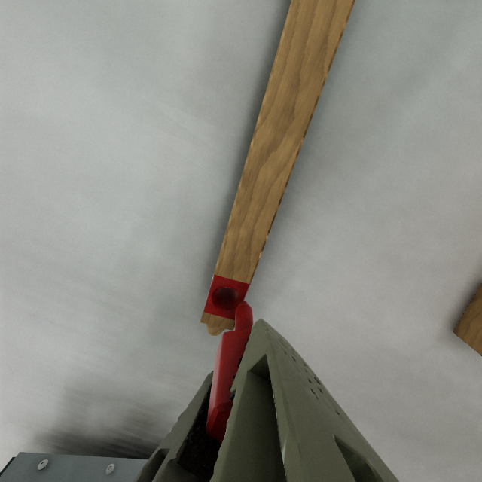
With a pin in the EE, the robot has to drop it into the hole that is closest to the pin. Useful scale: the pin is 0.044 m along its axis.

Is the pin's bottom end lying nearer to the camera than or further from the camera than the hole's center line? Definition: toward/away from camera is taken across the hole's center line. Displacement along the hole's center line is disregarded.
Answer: Further

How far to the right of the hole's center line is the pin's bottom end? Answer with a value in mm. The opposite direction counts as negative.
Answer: 7.9

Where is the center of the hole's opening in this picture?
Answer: x=226, y=298

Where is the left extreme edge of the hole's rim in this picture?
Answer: x=212, y=297

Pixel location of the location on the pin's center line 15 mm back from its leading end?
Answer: x=244, y=330

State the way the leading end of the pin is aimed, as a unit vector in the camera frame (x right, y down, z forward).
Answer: [0.00, -0.35, 0.94]

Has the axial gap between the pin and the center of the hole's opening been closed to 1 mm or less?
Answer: Yes

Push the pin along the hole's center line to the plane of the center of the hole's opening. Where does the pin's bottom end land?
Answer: x=243, y=302
